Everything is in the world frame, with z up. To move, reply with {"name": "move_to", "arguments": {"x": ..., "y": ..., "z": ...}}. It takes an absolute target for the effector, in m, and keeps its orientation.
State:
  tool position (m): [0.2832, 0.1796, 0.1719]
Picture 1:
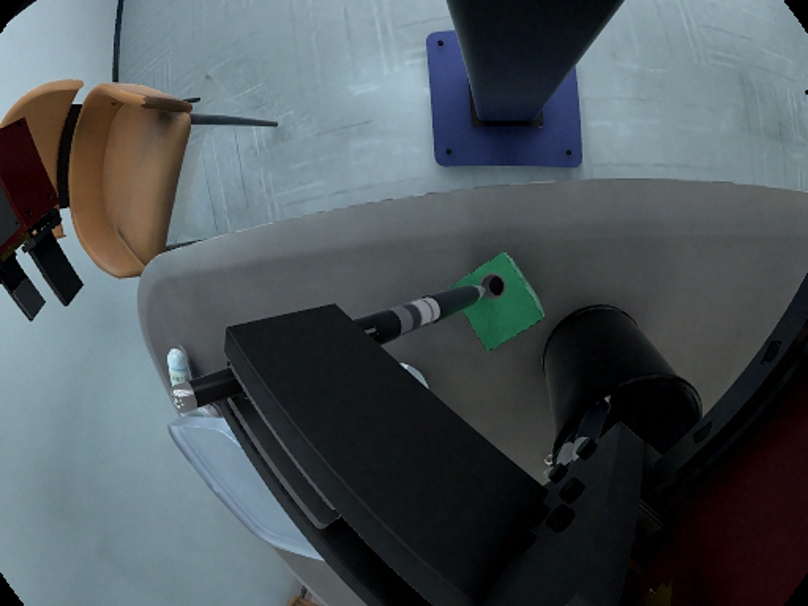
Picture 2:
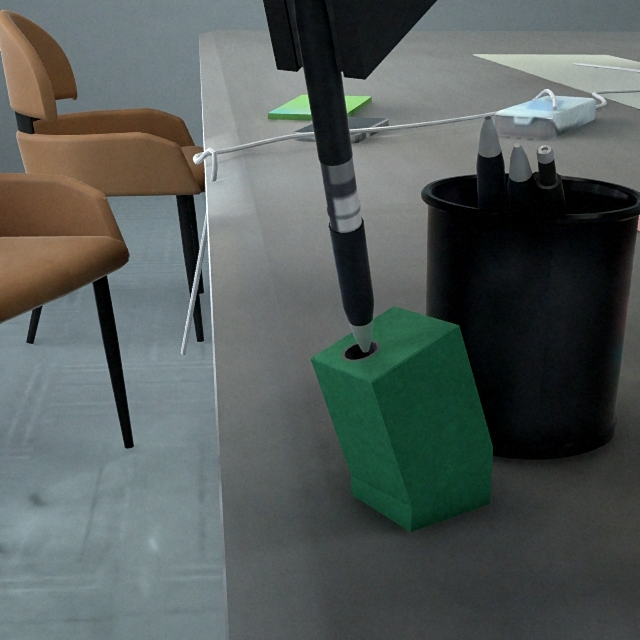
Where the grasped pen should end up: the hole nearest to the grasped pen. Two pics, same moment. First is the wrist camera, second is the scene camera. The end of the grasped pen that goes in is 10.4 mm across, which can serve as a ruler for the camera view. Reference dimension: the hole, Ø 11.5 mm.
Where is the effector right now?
[0.2832, 0.1796, 0.1719]
